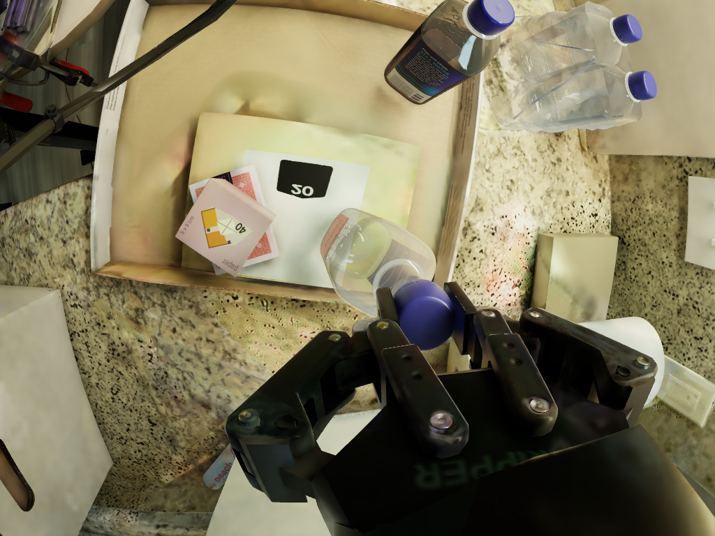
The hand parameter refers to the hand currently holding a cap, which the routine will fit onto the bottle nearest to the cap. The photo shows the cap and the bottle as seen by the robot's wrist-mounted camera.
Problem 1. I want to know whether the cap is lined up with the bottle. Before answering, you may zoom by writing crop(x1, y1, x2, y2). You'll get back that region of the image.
crop(360, 250, 460, 350)
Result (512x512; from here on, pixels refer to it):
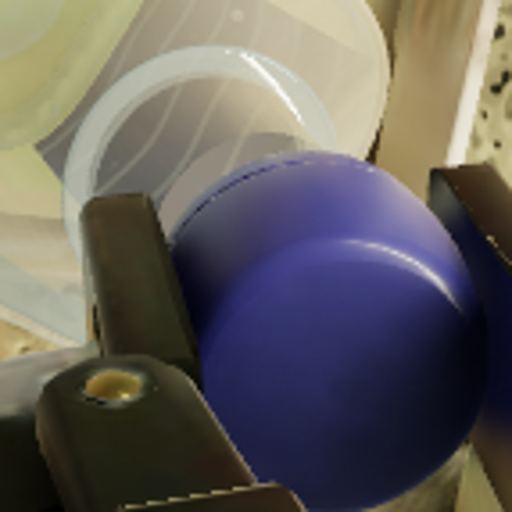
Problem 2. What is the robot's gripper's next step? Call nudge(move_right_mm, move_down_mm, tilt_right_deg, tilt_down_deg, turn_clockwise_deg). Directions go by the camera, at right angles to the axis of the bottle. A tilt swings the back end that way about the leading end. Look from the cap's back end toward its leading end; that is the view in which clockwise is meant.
nudge(-0.8, -1.4, 10, -5, 0)
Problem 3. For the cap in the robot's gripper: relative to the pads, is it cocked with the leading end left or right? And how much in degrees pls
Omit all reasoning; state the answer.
0.0°
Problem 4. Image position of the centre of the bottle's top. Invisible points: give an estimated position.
(258, 239)
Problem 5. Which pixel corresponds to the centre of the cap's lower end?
(296, 283)
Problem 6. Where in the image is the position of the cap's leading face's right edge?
(438, 283)
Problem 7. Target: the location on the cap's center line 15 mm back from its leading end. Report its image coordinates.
(325, 354)
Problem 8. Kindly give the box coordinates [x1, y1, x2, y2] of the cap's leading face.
[150, 145, 438, 412]
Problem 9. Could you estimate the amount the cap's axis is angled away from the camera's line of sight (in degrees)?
27.7
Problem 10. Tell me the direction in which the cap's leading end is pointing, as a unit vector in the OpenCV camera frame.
[-0.01, -0.33, 0.95]
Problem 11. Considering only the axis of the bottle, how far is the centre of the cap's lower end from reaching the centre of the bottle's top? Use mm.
9.8 mm
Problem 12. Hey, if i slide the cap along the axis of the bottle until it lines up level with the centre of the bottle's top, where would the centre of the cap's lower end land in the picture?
(264, 252)
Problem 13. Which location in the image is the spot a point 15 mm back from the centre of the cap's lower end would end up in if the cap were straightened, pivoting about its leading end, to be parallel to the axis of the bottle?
(353, 339)
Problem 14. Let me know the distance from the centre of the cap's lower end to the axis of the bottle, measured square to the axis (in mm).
1.6
